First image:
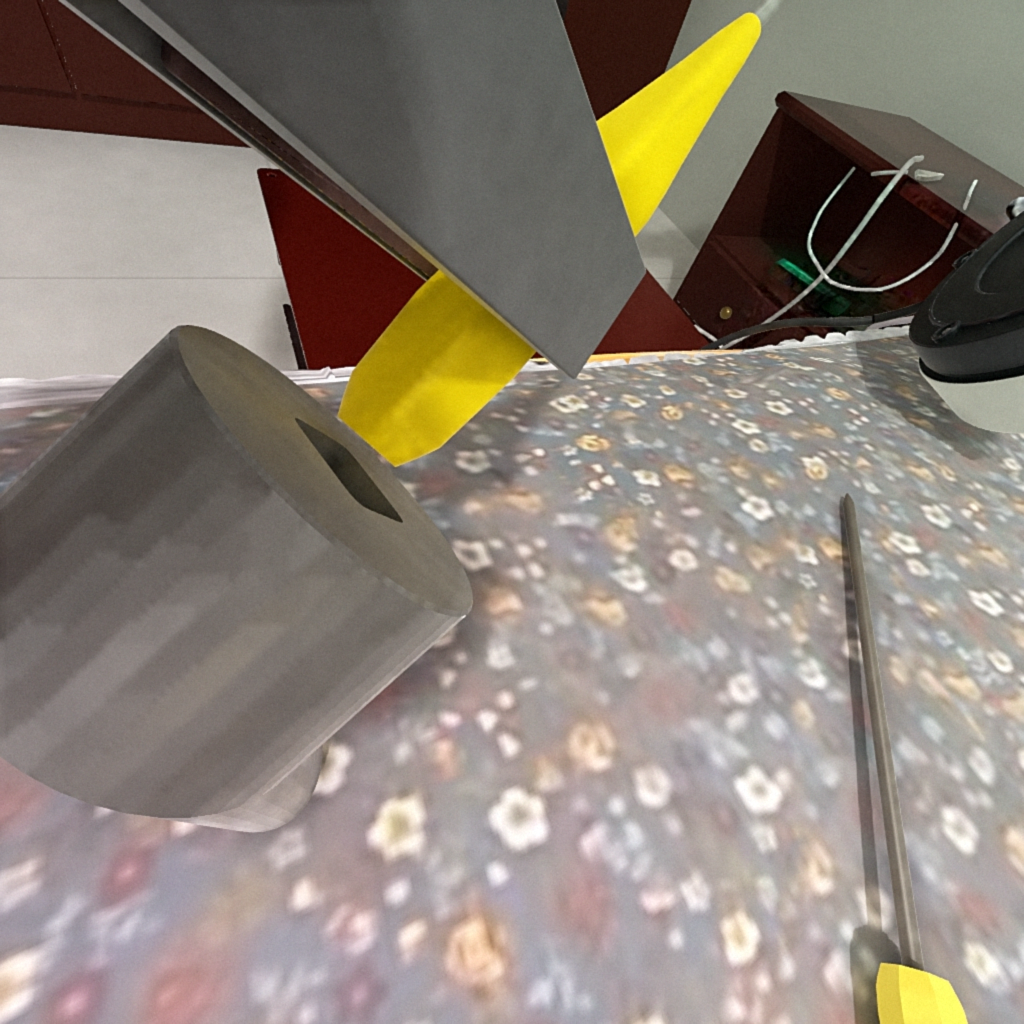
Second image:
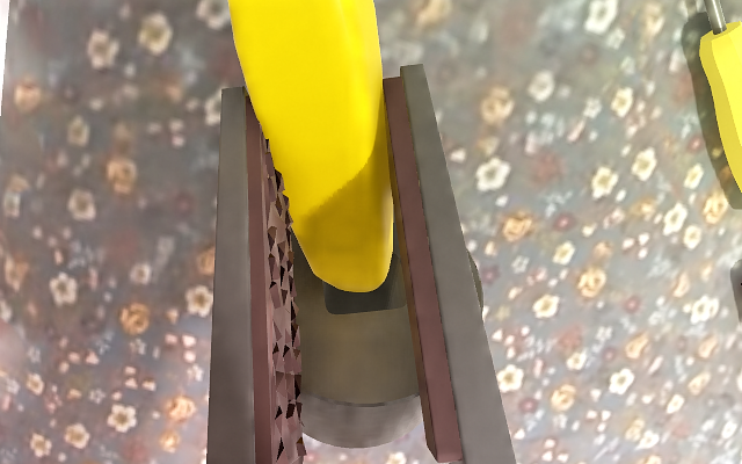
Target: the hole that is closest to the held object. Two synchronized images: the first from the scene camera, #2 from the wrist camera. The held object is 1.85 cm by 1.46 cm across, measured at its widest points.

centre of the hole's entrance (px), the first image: (351, 472)
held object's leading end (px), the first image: (366, 441)
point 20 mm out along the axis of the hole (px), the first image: (443, 388)
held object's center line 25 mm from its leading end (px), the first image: (469, 330)
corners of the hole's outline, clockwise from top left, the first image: (288, 412), (346, 447), (407, 525), (357, 504)
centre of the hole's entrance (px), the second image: (364, 282)
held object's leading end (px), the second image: (356, 273)
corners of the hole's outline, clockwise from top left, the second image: (320, 258), (398, 251), (410, 307), (326, 316)
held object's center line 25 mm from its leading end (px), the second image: (342, 200)
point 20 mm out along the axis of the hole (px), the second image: (369, 234)
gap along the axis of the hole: 5.0 mm
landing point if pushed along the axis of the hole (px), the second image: (355, 284)
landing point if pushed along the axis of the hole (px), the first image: (343, 462)
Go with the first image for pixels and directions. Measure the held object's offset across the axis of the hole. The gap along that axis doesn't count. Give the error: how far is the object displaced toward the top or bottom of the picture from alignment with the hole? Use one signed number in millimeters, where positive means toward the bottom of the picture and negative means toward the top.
-1.9 mm
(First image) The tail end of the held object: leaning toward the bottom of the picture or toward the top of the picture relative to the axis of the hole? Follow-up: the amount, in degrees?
4.3° up
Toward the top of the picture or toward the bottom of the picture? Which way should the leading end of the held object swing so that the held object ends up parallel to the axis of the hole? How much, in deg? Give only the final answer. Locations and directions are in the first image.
4.3° up
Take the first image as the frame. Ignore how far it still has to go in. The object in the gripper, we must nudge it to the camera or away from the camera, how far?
To the camera, 0.9 mm.
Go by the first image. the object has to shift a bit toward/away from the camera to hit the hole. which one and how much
toward, 0.9 mm
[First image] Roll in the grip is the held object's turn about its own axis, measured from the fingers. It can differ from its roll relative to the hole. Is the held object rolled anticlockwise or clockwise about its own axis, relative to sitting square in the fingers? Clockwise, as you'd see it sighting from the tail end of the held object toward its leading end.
clockwise
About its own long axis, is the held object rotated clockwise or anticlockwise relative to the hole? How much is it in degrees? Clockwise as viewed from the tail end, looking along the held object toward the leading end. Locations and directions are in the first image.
19.4° clockwise
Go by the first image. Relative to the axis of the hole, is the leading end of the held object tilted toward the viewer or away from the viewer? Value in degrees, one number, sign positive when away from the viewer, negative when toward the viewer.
-8.8
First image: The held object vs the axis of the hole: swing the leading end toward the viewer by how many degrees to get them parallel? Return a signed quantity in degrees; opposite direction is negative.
-8.8
